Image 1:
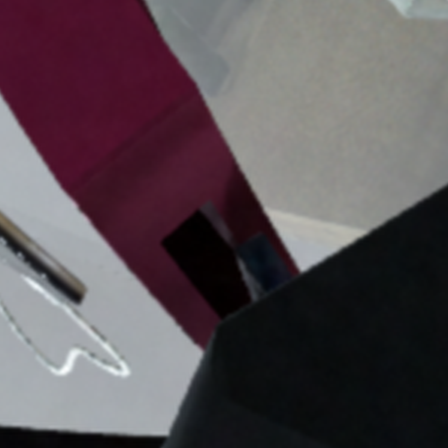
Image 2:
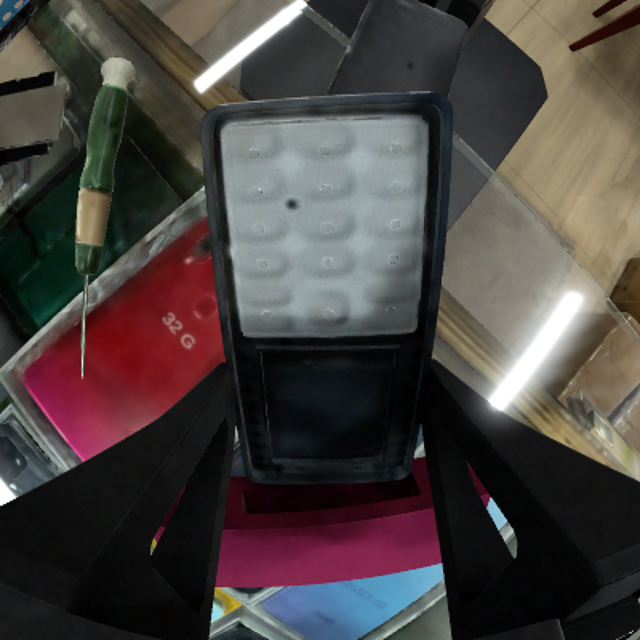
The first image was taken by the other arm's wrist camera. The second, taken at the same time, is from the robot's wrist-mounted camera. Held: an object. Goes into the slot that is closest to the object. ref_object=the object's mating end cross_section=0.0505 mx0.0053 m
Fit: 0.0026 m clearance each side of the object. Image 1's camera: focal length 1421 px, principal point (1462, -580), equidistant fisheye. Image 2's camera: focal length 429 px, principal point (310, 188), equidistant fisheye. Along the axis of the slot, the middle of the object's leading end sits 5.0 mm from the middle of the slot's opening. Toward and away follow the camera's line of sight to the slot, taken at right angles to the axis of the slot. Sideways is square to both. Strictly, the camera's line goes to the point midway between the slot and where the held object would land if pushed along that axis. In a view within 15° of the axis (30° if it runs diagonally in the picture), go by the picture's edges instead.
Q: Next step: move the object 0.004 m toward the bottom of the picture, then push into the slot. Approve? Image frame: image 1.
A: Not yet. Swing the object's rear end 7° toward the top of the picture, pivoting on its leading end. Turn it 6° anticlockwise, as seen from its rear end. Then make that move, and guide it straight in.
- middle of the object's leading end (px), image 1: (264, 292)
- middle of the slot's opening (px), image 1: (229, 282)
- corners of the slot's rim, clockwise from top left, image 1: (159, 242), (209, 199), (286, 313), (246, 349)
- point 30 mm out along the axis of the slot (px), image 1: (361, 431)
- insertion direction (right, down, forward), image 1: [-0.82, -0.56, 0.09]
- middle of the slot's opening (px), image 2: (330, 496)
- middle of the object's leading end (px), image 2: (327, 478)
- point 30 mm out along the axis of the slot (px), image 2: (328, 430)
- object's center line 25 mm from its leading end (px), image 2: (327, 428)
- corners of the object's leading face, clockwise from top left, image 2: (252, 471), (402, 468), (405, 481), (250, 483)
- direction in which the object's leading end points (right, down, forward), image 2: [0.03, 0.96, 0.27]
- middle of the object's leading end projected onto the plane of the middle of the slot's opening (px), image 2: (328, 488)
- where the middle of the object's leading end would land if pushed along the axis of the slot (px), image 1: (244, 268)
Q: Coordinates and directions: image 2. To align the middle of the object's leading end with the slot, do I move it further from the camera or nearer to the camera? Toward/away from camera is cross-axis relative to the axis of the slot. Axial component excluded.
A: nearer
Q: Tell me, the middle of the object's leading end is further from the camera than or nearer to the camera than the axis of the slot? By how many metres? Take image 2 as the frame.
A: 0.004 m further
